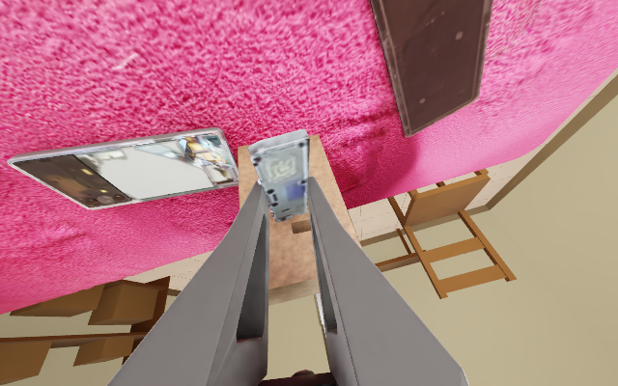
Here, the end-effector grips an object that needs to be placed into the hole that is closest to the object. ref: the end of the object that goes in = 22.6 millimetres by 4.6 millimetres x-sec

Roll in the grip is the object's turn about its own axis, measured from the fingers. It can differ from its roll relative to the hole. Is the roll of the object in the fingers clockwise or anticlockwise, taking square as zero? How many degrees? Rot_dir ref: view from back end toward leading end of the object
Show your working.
Across its leading end, its midline runs from (277, 220) to (305, 211)
Square in the fingers, that would run from (277, 216) to (306, 214)
So it's rolled about 15° anticlockwise
Answer: anticlockwise, 15°
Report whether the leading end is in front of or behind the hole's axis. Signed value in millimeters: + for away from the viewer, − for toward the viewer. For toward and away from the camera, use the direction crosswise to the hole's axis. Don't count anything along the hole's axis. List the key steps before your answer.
Leading end at (291, 215), hole at (309, 225)
Gap along the axis ≈ 17.2 mm
Pushed straight in, it lands at (293, 227)
Its miss has a component of 1.0 px toward the viewer
Scale that way ≈ 1.29 px/mm
Offset = 1.0 / 1.29 = 0.8 mm
Answer: -0.8
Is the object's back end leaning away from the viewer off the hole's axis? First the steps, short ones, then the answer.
If it were straight, the object would be seen about 29° from end-on
It's seen about 24° from end-on
Its back end leans 29 - 24 = 5° toward the viewer, so its leading end points away from the viewer
Answer: no
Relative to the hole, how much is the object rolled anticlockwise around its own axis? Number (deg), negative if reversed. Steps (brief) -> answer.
Across its leading end, its midline runs from (277, 220) to (305, 211)
Matched to the hole, that would run from (277, 218) to (305, 212)
So it's rolled about 8° anticlockwise
Answer: 8
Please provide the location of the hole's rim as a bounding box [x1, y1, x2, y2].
[289, 215, 329, 234]
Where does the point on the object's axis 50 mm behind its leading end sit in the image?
(282, 168)
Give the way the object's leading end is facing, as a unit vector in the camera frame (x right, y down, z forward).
[0.00, 0.49, 0.87]
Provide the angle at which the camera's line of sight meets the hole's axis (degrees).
26°
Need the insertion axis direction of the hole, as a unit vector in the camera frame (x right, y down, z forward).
[0.01, 0.58, 0.82]
